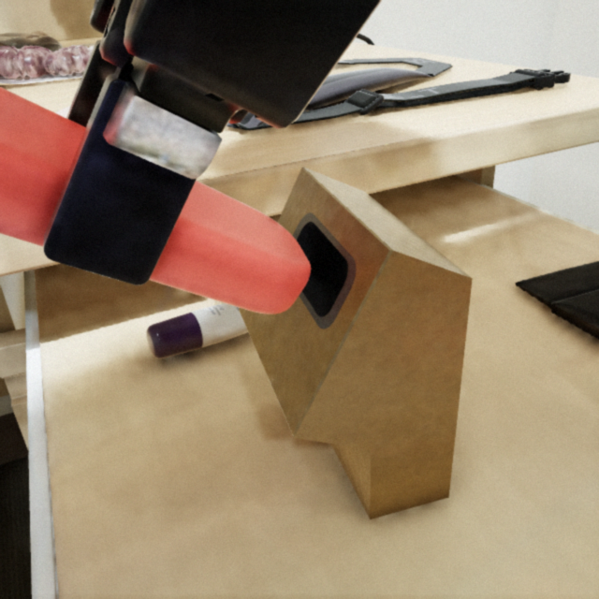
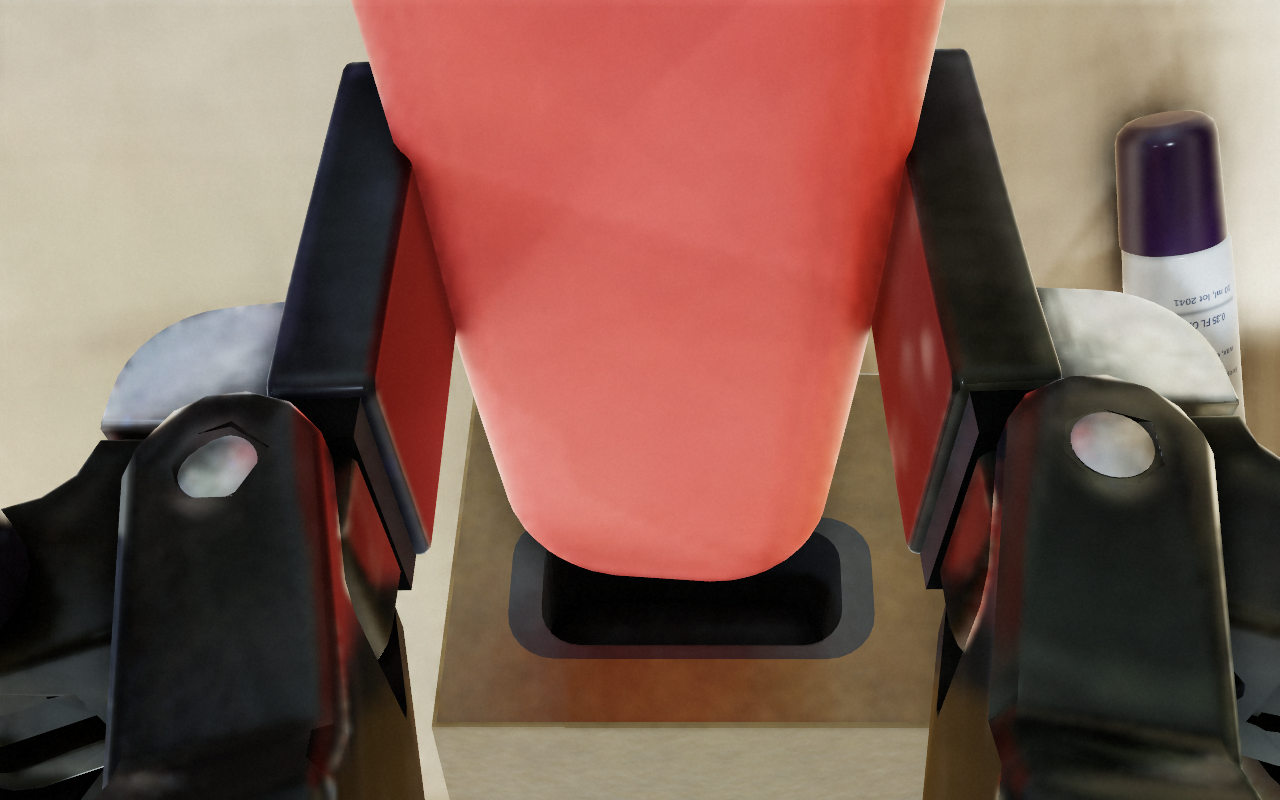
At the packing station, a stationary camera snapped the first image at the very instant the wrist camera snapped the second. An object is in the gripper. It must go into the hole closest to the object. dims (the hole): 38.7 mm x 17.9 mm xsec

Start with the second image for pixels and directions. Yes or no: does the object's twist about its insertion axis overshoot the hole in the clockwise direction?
Yes
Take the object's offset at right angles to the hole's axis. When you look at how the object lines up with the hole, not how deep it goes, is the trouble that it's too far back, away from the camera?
Yes
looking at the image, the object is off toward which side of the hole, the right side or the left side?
the left side
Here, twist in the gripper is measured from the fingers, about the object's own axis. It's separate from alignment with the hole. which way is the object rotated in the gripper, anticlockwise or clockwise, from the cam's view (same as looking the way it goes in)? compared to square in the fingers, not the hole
clockwise
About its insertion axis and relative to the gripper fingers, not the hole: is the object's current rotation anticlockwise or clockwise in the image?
clockwise
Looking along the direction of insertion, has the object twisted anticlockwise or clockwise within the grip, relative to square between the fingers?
clockwise
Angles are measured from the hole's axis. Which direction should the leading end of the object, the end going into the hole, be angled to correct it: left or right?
left
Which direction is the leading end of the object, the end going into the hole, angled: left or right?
right
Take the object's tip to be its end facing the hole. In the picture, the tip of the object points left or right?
right
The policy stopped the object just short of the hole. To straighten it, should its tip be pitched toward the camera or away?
Its tip should be pitched toward the camera.
